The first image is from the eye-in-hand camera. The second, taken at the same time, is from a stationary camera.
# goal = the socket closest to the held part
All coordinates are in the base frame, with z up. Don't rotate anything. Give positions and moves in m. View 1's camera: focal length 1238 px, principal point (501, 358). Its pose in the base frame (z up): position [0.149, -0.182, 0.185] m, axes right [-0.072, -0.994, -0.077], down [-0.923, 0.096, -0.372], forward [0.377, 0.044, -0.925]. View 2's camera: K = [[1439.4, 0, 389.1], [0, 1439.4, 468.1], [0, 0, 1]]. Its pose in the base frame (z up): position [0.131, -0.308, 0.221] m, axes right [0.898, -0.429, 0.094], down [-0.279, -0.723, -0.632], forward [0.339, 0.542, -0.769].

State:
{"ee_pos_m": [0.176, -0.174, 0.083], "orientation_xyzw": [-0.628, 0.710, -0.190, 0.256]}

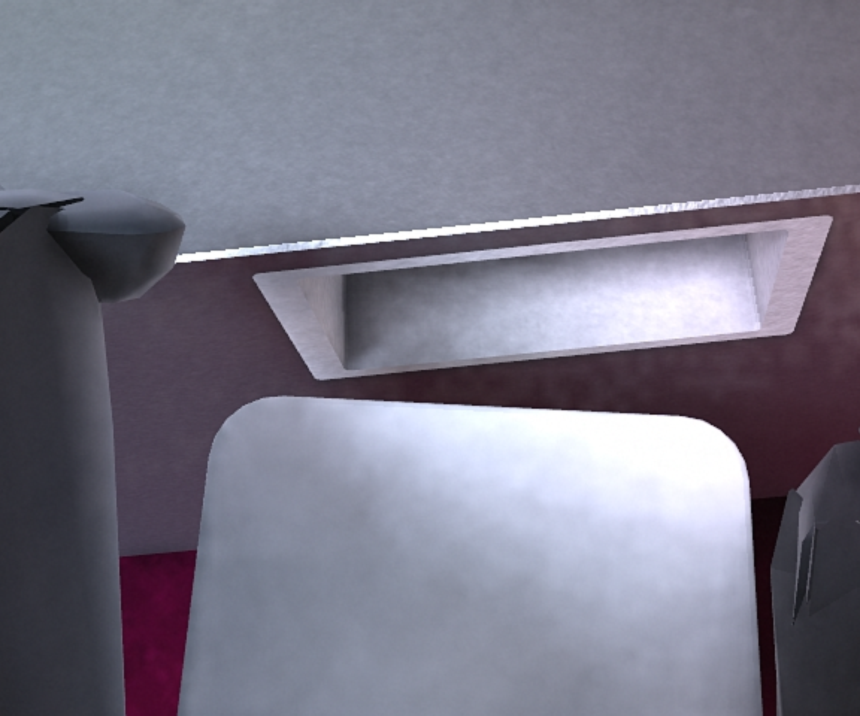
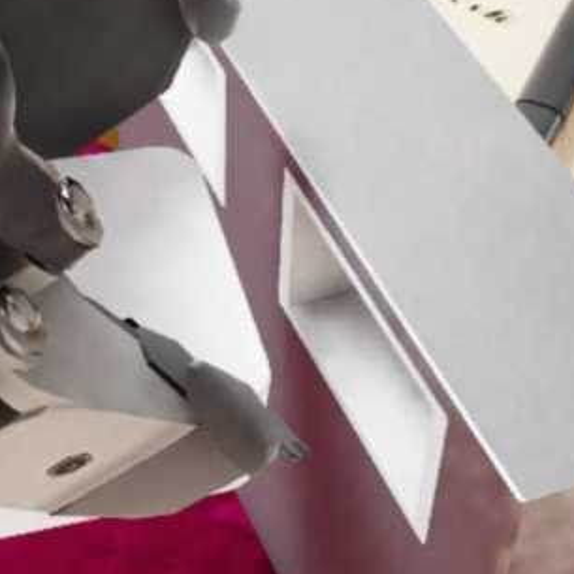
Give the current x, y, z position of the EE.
[0.176, -0.174, 0.083]

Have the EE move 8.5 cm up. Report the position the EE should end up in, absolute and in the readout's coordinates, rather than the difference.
[0.176, -0.174, 0.168]

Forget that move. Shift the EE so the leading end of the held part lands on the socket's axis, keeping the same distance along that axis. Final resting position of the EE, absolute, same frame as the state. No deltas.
[0.176, -0.181, 0.076]
